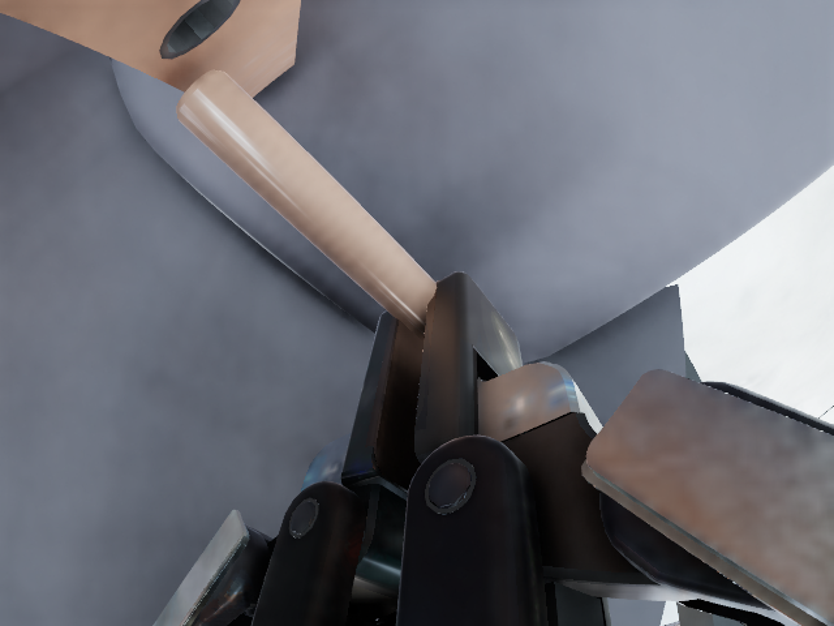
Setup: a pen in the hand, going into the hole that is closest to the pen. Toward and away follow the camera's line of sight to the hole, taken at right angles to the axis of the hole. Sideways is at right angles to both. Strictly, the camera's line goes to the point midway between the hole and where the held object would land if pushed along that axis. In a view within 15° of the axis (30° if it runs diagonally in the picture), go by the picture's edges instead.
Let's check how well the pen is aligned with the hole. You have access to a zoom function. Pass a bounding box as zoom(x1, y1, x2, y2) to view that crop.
zoom(60, 0, 380, 320)
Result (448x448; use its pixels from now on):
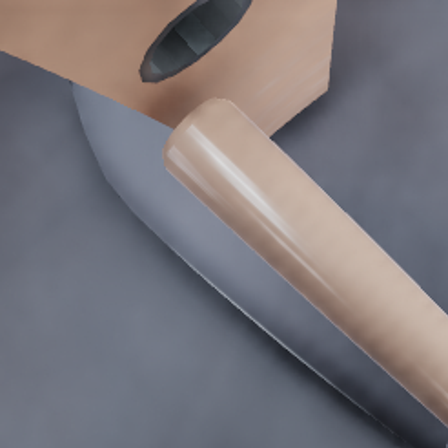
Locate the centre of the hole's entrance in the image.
(197, 33)
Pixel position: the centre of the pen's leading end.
(189, 126)
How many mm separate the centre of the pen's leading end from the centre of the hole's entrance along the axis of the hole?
4.8 mm
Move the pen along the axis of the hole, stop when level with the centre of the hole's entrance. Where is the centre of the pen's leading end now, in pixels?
(162, 96)
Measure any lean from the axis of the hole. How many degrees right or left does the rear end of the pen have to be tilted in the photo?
4.8° left.
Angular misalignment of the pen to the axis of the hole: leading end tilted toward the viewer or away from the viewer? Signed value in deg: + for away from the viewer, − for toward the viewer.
-1.1
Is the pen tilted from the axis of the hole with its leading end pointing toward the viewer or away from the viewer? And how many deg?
1.1° toward
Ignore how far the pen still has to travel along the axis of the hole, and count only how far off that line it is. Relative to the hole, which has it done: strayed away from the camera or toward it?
away
